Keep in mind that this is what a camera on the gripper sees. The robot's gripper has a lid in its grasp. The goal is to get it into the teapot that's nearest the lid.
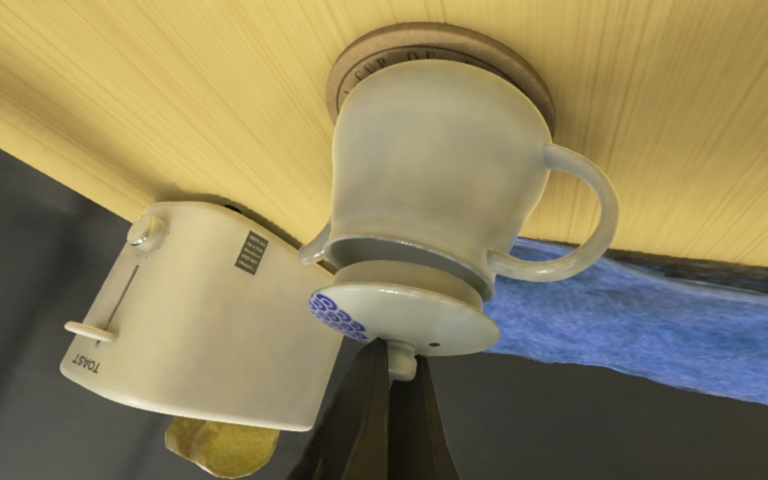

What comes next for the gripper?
Tilt the lid's rear end 5.1° left and 6.9° away from the camera, pivoting on its leading end. Move the lid 2 mm left and 2 mm away from the camera. Then push it straight in.
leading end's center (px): (406, 293)
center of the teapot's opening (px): (405, 276)
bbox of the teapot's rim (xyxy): [328, 239, 487, 304]
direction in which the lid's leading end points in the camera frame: [0.18, -0.86, 0.48]
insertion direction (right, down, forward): [0.27, -0.89, 0.36]
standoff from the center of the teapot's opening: 7 mm
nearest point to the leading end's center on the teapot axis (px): (401, 293)
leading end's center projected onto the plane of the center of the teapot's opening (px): (411, 275)
